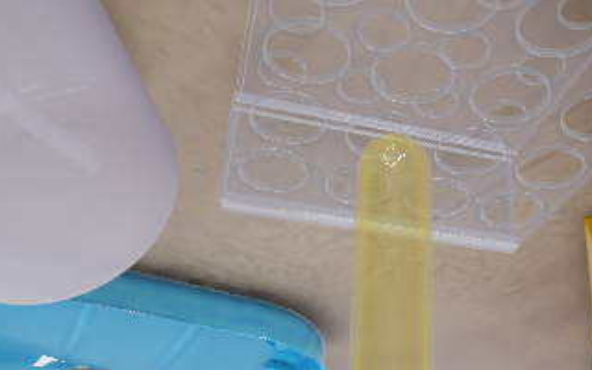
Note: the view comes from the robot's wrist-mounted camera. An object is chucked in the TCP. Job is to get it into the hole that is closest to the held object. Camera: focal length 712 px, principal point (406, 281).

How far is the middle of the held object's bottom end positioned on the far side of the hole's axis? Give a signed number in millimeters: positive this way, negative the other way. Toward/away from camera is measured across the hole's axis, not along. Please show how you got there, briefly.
Leading end at (394, 140), hole at (412, 78)
Gap along the axis ≈ 14.1 mm
Pushed straight in, it lands at (395, 69)
Its miss has a component of 8.5 px nearer to the camera
Scale that way ≈ 3.96 px/mm
Offset = 8.5 / 3.96 = 2.1 mm
So: -2.1

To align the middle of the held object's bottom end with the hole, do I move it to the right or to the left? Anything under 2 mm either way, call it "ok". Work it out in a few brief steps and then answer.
Leading end at (394, 140), hole at (412, 78)
Gap along the axis ≈ 14.1 mm
Pushed straight in, it lands at (395, 69)
Its miss has a component of 17.4 px to the left
Scale that way ≈ 5.94 px/mm
Offset = 17.4 / 5.94 = 2.9 mm
So: right
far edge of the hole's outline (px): (412, 103)
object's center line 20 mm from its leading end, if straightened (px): (393, 253)
